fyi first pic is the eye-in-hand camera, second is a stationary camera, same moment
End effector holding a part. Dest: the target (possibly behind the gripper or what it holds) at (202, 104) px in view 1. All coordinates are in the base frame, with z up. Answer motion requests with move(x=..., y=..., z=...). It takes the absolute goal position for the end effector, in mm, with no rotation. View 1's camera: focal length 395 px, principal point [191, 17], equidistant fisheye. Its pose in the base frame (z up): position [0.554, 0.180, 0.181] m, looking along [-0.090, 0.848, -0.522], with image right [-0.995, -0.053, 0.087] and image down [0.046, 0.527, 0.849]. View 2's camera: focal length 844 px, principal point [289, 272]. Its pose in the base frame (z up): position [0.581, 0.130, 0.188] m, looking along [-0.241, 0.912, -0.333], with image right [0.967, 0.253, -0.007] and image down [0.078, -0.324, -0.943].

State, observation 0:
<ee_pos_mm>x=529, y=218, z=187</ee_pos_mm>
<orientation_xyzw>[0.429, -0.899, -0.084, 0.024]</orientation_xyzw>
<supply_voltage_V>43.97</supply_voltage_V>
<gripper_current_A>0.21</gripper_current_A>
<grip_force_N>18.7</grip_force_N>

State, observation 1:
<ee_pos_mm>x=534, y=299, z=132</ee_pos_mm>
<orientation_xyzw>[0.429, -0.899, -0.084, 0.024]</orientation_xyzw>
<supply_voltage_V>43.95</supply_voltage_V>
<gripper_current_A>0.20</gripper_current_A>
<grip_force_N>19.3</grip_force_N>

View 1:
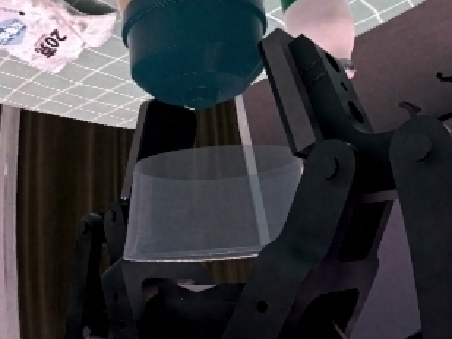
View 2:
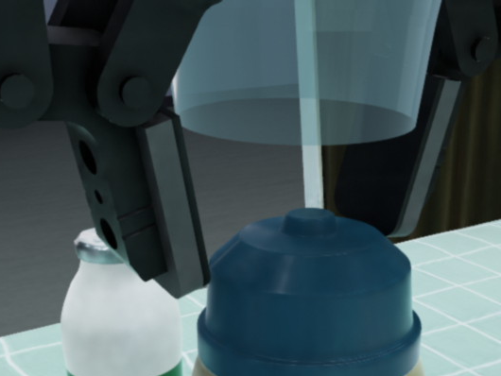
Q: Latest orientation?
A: [0.429, -0.899, -0.084, 0.024]
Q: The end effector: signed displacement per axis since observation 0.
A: x=5, y=81, z=-55
